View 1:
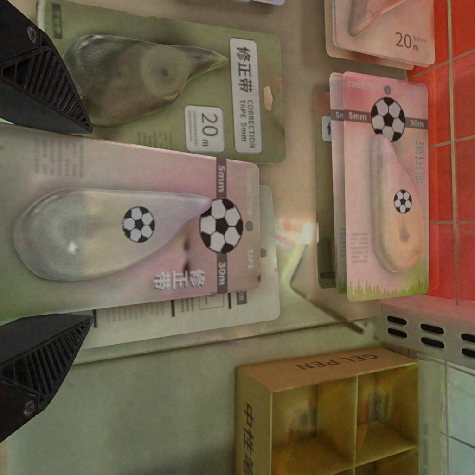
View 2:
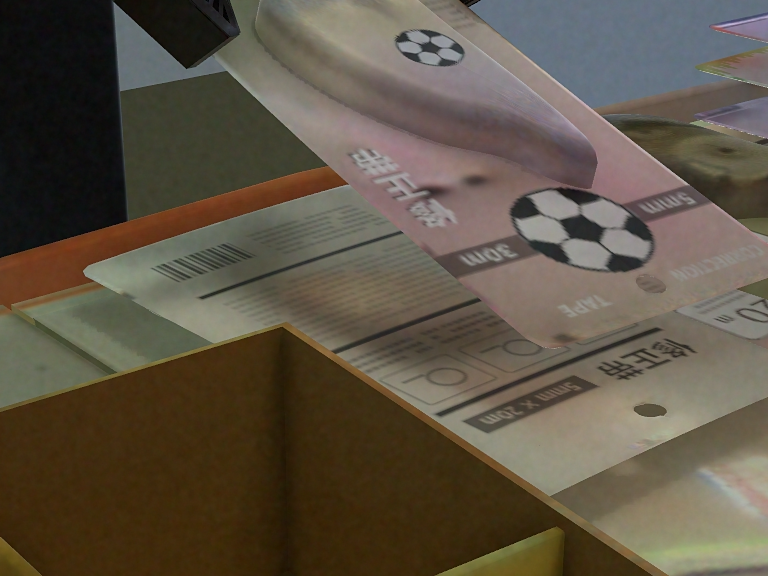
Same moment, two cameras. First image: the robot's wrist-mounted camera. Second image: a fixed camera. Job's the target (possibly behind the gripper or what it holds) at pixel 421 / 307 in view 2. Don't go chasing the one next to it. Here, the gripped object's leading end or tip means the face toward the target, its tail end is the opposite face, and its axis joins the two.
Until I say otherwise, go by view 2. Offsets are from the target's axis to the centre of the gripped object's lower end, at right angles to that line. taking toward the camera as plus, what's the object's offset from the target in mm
-27.7 mm
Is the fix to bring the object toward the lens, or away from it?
Toward the lens, 27.7 mm.
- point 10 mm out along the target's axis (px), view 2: (422, 268)
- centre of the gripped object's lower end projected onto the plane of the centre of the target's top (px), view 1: (132, 226)
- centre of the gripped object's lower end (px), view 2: (445, 119)
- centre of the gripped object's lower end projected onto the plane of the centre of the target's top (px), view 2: (443, 264)
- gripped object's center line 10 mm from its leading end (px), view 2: (454, 84)
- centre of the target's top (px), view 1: (162, 261)
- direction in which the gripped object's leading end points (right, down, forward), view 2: [-0.18, 0.77, 0.61]
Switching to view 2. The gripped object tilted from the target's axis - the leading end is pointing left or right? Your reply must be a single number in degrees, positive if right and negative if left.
-11
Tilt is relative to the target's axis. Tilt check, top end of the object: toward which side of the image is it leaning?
Right
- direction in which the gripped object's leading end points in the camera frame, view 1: [-0.67, -0.02, 0.74]
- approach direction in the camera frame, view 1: [-0.40, 0.00, 0.91]
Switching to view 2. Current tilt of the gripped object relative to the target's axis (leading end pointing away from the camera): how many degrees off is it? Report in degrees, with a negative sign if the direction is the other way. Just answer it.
+15
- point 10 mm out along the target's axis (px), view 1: (166, 262)
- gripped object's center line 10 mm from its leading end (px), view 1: (155, 224)
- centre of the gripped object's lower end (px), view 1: (144, 224)
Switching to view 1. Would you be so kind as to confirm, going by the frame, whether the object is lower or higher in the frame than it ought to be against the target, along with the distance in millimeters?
Higher, 21.5 mm
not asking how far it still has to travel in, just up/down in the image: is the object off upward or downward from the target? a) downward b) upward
b
